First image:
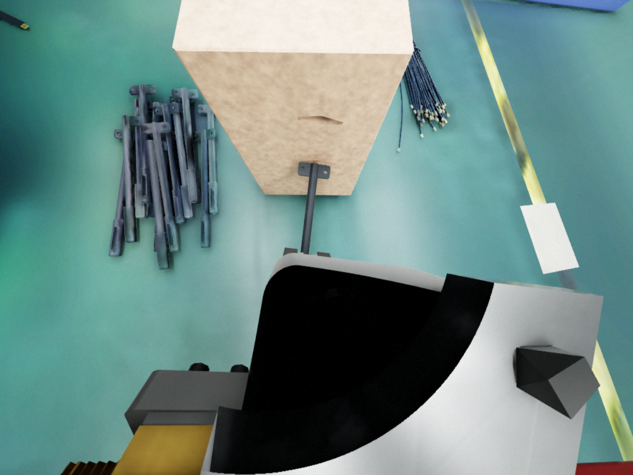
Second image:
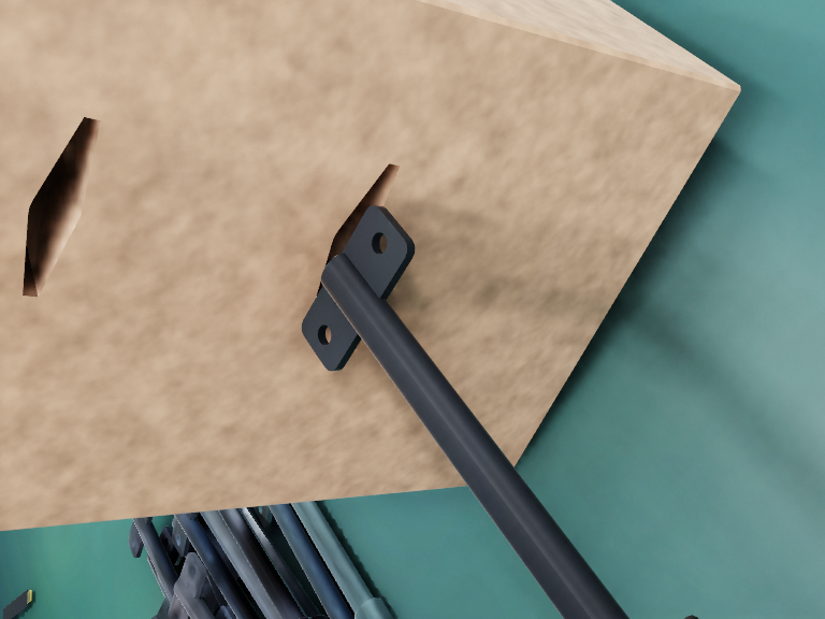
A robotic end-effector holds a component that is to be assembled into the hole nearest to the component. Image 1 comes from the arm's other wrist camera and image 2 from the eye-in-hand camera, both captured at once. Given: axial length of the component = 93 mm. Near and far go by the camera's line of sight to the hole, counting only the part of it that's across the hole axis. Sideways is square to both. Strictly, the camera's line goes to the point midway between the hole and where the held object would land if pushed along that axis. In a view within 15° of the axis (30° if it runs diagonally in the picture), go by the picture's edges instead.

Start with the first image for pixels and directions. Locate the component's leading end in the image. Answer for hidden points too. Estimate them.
[314, 163]
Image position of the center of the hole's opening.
[319, 162]
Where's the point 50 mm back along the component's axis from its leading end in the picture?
[304, 252]
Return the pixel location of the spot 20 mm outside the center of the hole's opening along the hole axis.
[318, 195]
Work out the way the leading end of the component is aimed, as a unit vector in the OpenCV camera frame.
[0.11, -0.99, 0.00]
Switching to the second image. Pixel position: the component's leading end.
[335, 267]
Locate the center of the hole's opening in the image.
[351, 239]
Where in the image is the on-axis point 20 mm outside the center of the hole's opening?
[432, 360]
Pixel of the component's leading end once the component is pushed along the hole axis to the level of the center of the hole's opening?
[327, 255]
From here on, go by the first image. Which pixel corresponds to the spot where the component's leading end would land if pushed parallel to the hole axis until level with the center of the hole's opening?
[314, 160]
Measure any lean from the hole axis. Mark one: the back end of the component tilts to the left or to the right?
left
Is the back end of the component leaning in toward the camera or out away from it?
away
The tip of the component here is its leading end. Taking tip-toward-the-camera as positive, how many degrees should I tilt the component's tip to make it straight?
-11 degrees
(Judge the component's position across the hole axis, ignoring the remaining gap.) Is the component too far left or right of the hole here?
left
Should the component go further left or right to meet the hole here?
right
